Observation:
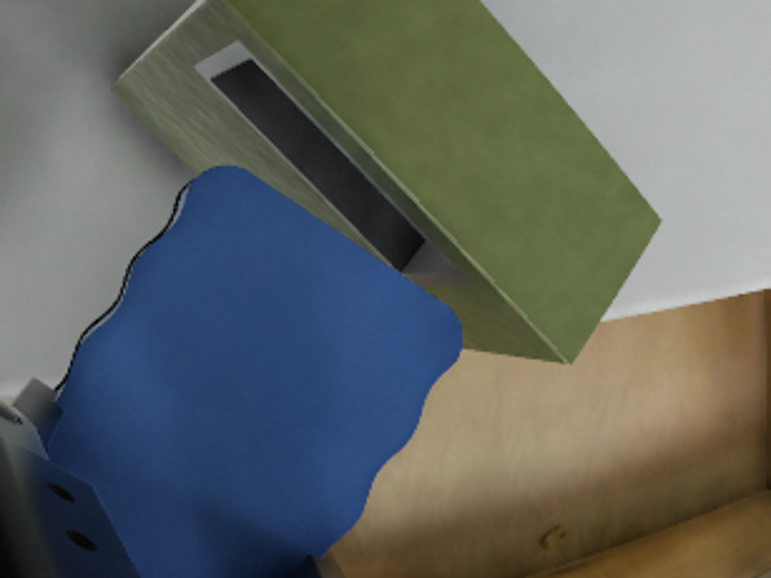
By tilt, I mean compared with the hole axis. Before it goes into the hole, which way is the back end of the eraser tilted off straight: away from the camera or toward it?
The back end is tilted 8° away from the camera.
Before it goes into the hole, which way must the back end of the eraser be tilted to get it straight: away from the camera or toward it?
The back end must be tilted 8° toward the camera.
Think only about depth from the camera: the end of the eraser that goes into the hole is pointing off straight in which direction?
Toward the camera
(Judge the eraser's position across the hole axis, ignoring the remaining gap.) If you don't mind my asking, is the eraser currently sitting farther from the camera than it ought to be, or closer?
closer
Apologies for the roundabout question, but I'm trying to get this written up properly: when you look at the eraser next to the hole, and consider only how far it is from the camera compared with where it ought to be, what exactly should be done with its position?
Move it farther from the camera
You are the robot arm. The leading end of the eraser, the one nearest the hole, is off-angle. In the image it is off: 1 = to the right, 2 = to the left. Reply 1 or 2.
2
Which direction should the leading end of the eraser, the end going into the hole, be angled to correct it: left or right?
right
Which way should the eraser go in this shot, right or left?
It should go left.
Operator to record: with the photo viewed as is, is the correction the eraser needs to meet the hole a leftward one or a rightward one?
Leftward
